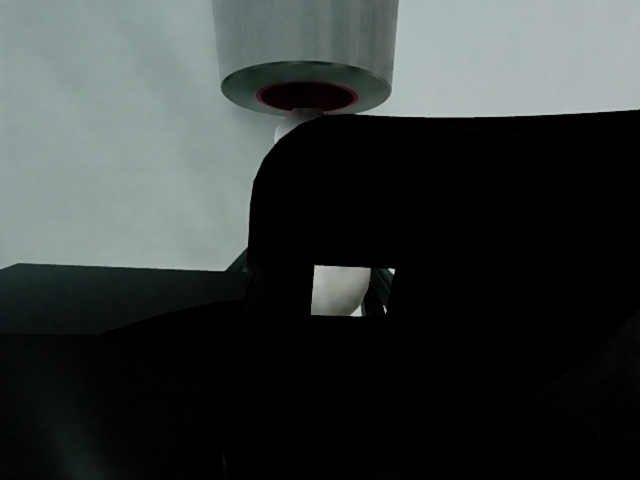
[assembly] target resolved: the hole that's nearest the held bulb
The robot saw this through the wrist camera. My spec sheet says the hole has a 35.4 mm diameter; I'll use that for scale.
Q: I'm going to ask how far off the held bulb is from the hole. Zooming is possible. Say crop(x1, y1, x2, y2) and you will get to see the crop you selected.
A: crop(190, 0, 360, 170)
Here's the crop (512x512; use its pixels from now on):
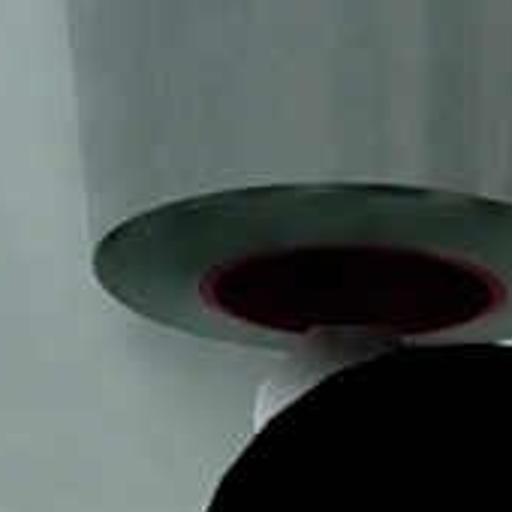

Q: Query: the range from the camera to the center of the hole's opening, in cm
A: 10.4 cm

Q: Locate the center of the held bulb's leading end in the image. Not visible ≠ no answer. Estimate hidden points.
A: (352,325)

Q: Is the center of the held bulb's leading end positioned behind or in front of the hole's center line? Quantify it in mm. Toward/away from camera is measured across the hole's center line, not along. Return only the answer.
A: In front, 3.8 mm

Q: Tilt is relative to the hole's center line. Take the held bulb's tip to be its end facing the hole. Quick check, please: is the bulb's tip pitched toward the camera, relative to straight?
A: Yes

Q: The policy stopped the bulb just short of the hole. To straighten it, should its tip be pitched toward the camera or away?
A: Its tip should be pitched away from the camera.

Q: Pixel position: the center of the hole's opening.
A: (354,301)

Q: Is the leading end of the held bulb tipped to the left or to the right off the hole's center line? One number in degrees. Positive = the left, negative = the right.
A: 0.1

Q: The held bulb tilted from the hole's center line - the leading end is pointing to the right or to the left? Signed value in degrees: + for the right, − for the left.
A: -0.1

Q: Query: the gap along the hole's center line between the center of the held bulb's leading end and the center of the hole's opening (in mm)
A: 3.6 mm

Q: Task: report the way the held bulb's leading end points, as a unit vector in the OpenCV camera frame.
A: [0.01, -0.86, -0.51]

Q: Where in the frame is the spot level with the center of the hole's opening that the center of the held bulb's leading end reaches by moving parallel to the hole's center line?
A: (351,292)

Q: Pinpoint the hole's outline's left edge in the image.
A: (214,299)

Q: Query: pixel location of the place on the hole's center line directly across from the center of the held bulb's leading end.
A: (354,333)
